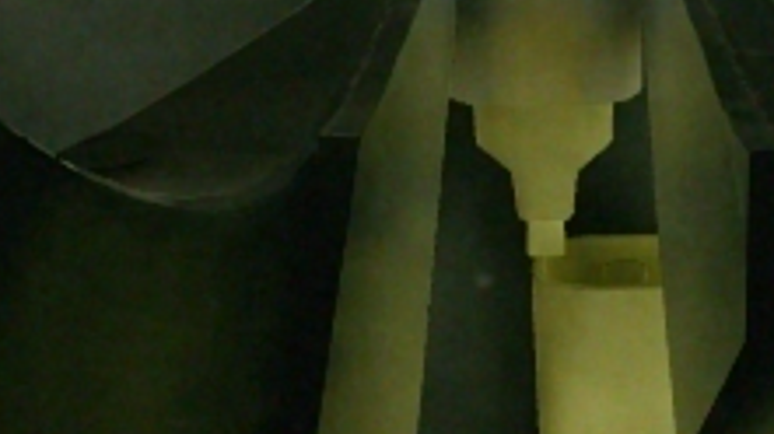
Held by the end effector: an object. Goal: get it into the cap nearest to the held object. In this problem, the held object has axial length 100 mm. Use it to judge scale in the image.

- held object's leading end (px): (546,254)
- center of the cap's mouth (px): (625,260)
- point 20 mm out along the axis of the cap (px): (622,109)
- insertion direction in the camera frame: [0.03, 0.98, 0.18]
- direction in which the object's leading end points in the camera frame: [0.01, 0.97, 0.25]
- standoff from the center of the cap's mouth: 2 mm
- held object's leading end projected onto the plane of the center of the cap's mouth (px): (546,270)
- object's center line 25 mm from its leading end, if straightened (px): (539,60)

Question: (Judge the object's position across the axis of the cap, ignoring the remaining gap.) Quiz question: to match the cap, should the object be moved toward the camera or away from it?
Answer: Away from it

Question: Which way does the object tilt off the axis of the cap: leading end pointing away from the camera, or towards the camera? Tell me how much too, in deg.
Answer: away, 4°

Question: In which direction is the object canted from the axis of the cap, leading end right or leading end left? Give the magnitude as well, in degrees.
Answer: left, 1°
